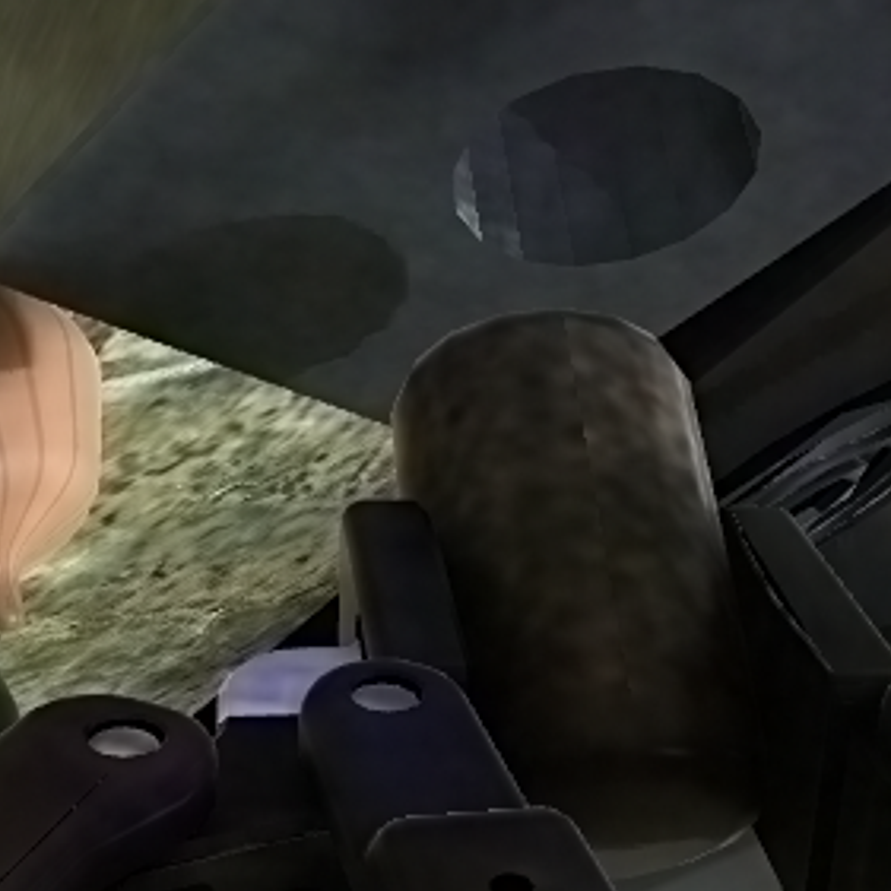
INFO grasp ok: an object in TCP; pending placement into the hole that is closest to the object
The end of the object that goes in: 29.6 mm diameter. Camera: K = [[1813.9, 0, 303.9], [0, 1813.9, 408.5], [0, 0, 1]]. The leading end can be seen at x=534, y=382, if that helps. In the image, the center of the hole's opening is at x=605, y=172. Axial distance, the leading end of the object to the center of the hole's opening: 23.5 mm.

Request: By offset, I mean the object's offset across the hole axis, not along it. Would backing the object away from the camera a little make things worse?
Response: Yes

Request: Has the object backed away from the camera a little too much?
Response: Yes

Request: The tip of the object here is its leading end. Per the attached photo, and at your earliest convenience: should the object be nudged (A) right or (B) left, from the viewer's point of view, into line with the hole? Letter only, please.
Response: A

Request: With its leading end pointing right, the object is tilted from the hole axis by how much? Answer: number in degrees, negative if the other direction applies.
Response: 1

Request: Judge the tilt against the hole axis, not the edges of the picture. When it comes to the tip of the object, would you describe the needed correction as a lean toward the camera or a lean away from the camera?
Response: Toward
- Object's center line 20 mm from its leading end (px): x=558, y=554
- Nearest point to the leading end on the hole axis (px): x=643, y=355
